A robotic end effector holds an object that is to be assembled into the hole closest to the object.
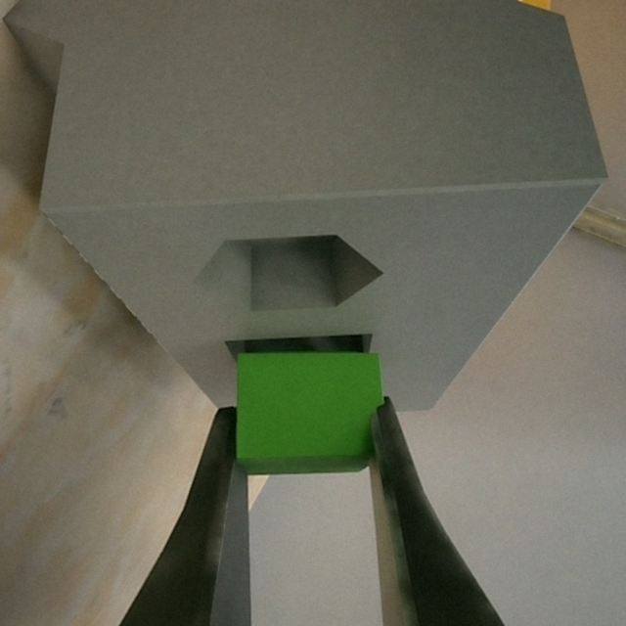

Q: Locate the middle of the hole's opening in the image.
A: [301, 358]
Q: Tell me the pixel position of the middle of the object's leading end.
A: [302, 367]
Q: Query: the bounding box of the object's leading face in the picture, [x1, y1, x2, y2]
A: [247, 350, 365, 381]
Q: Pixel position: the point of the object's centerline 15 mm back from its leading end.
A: [304, 428]
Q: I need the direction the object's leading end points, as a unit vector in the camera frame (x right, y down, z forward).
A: [-0.04, -0.93, 0.38]
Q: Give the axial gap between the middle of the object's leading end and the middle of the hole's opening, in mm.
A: 3 mm
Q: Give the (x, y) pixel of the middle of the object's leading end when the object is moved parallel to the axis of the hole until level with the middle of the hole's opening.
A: [301, 357]
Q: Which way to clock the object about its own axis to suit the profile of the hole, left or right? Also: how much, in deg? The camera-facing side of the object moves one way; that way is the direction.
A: left, 9°
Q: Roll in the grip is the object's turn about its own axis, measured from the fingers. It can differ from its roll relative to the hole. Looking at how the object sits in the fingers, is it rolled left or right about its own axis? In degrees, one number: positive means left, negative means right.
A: -9
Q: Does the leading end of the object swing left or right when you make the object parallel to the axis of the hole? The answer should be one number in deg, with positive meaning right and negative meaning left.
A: 0
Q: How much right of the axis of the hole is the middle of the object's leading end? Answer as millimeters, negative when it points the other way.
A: 0
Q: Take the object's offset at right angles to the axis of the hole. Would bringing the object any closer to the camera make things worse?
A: Yes
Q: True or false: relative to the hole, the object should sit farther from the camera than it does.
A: True
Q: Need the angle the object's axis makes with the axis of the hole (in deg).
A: 1°
